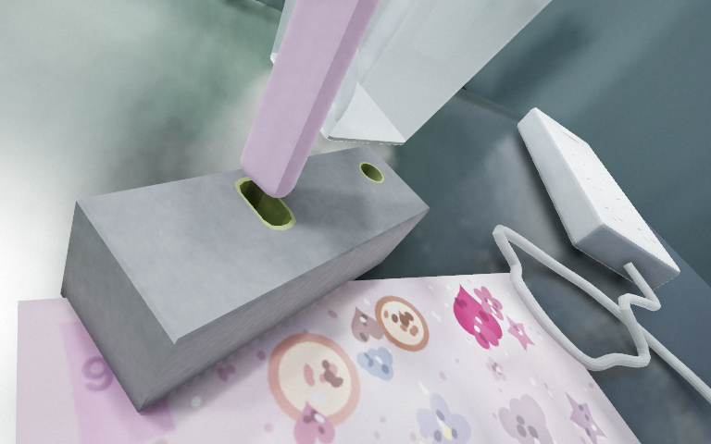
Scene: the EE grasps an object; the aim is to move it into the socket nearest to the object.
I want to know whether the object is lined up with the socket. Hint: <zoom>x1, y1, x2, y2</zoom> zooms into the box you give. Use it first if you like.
<zoom>100, 0, 440, 340</zoom>
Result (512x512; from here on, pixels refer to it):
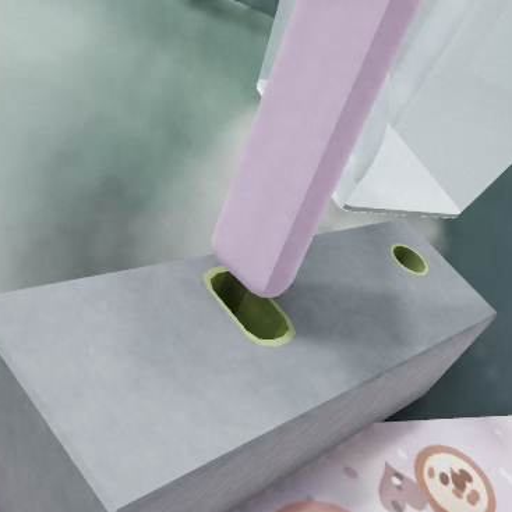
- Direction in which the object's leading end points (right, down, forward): [-0.43, 0.74, 0.51]
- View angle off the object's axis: 58 deg
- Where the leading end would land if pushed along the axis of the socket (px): [234, 296]
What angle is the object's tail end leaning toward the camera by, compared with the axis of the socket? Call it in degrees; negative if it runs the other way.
-6
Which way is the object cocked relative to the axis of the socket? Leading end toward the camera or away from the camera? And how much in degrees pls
Toward, 6 deg
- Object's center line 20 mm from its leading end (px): [288, 168]
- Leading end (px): [245, 276]
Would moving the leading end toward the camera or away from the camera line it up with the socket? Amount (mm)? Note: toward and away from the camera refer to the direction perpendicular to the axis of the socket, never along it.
0.0 mm
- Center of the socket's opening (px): [249, 304]
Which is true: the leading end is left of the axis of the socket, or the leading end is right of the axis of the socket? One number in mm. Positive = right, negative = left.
-2.8
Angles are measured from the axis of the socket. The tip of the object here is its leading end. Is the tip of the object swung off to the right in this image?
Yes.
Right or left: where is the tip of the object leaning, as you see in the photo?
right
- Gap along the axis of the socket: 4.9 mm
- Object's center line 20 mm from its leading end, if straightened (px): [297, 179]
